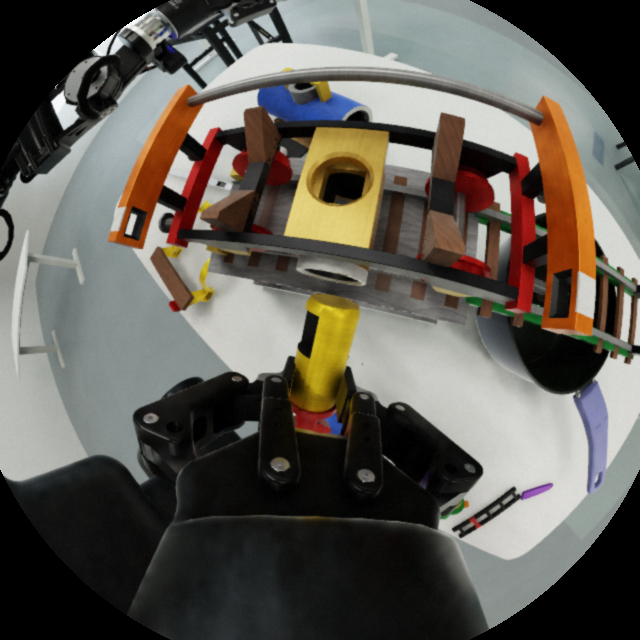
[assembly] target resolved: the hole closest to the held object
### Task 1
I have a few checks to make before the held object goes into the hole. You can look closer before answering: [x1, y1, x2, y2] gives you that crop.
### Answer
[210, 180, 520, 490]
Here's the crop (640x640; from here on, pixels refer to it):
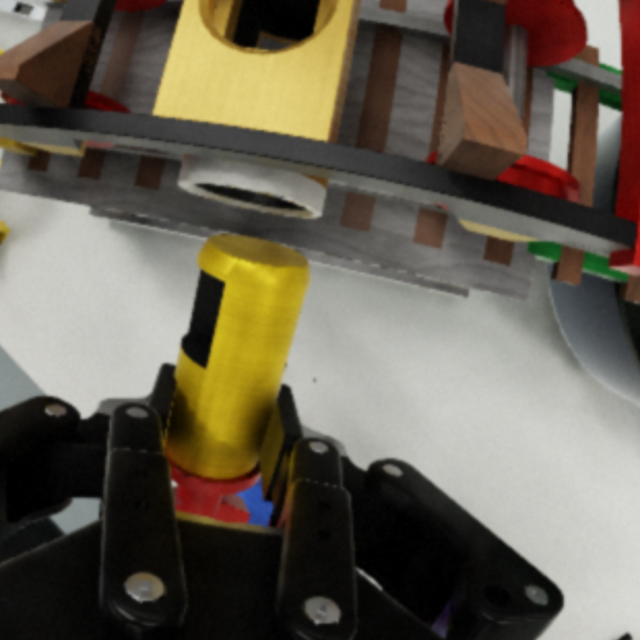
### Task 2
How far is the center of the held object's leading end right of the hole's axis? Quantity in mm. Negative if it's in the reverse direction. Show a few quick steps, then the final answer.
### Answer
Leading end at [258, 249], hole at [249, 199]
Gap along the axis ≈ 13.3 mm
Pushed straight in, it lands at [268, 202]
Its miss has a component of 19.8 px right
Scale that way ≈ 3.62 px/mm
Offset = 19.8 / 3.62 = 5.5 mm
So: 5.5
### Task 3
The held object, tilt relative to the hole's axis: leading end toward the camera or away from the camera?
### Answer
Toward
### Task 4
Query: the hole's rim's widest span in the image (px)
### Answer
125 px
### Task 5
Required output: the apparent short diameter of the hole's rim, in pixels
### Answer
15 px
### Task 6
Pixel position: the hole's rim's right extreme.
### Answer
[310, 213]
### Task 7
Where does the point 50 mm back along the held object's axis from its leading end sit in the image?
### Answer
[221, 403]
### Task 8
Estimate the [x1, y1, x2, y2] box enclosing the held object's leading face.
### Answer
[205, 233, 310, 268]
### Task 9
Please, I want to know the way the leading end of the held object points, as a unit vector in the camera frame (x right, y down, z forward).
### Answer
[0.21, -0.92, -0.32]
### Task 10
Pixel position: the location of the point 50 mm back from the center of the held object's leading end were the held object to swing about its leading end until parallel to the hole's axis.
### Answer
[219, 421]
